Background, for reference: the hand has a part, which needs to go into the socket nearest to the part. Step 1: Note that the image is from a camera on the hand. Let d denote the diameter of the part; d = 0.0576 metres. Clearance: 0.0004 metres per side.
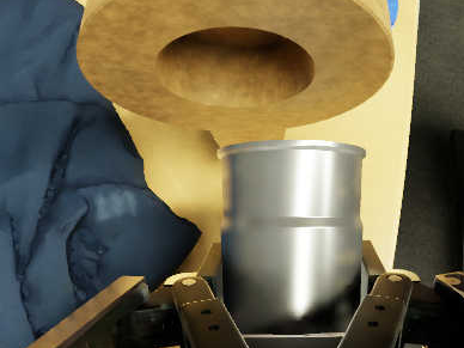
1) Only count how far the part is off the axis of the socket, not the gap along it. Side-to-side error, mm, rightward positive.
22 mm
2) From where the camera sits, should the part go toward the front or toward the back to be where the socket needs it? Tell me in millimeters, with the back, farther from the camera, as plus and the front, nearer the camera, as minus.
-21 mm
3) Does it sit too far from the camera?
Yes.
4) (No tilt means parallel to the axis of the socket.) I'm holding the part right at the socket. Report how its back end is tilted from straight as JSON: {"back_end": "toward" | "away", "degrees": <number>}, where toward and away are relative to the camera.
{"back_end": "away", "degrees": 12}
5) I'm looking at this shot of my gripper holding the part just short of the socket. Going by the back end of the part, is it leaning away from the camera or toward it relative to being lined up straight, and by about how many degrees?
Away from the camera, 12°
